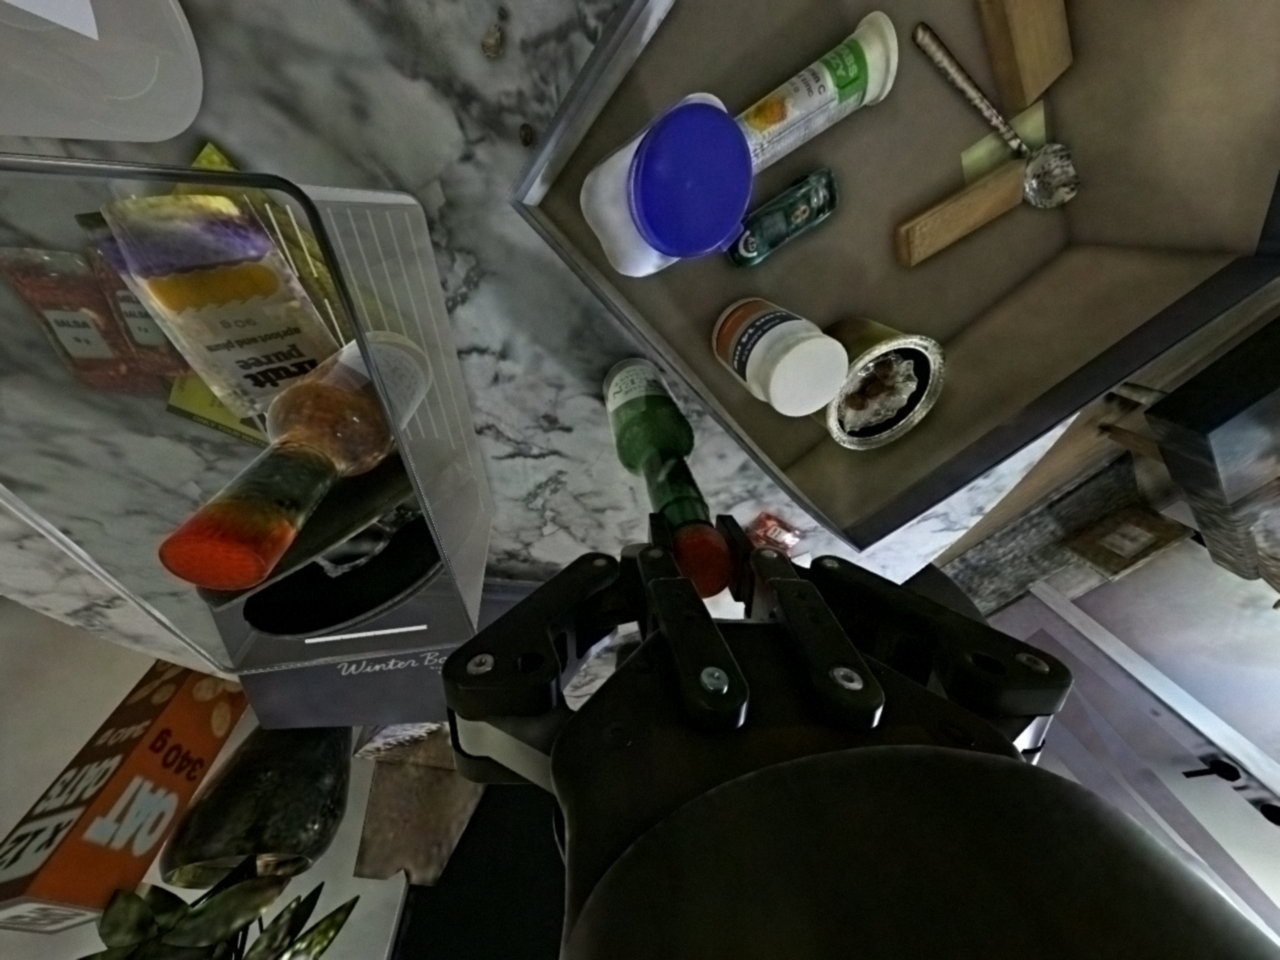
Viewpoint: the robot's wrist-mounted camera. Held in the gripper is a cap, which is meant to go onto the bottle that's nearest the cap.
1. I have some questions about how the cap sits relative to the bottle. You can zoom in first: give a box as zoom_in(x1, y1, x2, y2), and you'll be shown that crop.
zoom_in(630, 500, 730, 600)
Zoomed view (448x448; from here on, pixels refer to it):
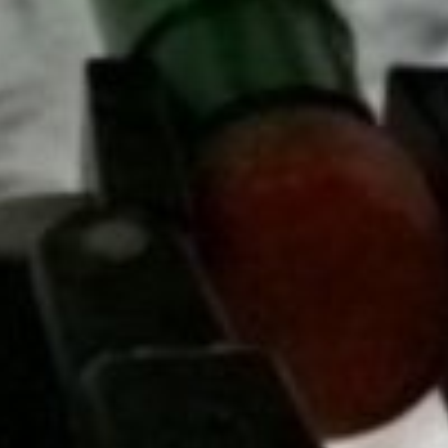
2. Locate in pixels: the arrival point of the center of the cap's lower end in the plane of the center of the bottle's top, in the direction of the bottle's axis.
x=270, y=174
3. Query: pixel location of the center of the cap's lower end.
x=292, y=232
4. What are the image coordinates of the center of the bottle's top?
x=273, y=173
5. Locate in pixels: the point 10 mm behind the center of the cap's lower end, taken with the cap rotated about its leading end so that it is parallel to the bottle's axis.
x=323, y=315
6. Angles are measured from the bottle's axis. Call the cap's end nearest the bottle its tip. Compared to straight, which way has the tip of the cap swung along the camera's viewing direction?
Away from the camera
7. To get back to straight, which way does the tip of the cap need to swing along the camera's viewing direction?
Toward the camera
